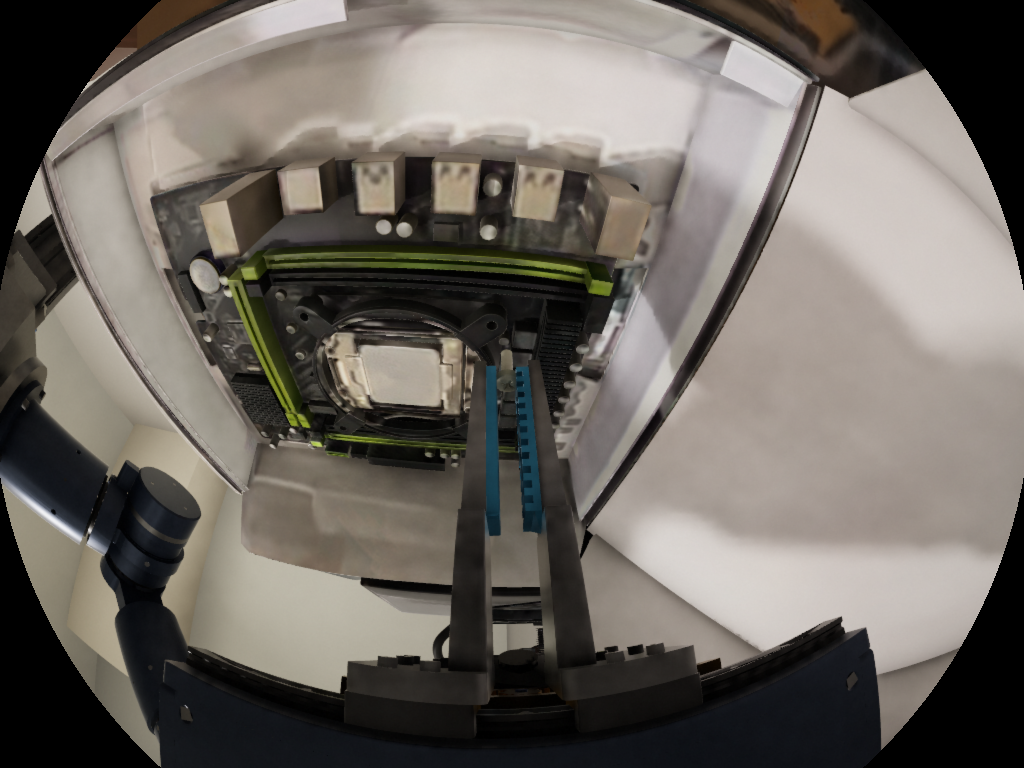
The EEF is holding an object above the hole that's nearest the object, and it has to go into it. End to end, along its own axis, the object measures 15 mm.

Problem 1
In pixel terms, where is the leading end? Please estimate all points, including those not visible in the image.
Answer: (506, 352)
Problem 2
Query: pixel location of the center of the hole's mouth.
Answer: (491, 325)
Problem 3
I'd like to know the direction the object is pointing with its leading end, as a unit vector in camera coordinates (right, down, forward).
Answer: [-0.03, -0.74, 0.68]
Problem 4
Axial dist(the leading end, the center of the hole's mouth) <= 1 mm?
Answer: No
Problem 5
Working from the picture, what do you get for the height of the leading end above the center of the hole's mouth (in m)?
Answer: 0.0178
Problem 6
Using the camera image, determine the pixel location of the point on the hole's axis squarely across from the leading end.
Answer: (491, 357)
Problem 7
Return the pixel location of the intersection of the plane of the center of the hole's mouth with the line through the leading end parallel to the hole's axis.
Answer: (505, 321)
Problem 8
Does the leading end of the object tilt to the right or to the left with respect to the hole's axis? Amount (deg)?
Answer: 0 deg
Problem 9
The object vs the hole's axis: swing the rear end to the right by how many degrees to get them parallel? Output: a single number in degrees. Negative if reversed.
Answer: 0
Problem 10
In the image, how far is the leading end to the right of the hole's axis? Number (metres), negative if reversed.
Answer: 0.0054
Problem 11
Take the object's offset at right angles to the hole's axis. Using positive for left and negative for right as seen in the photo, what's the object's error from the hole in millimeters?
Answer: -5.4 mm
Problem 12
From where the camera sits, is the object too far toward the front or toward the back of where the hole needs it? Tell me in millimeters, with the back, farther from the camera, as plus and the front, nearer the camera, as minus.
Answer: -2.2 mm
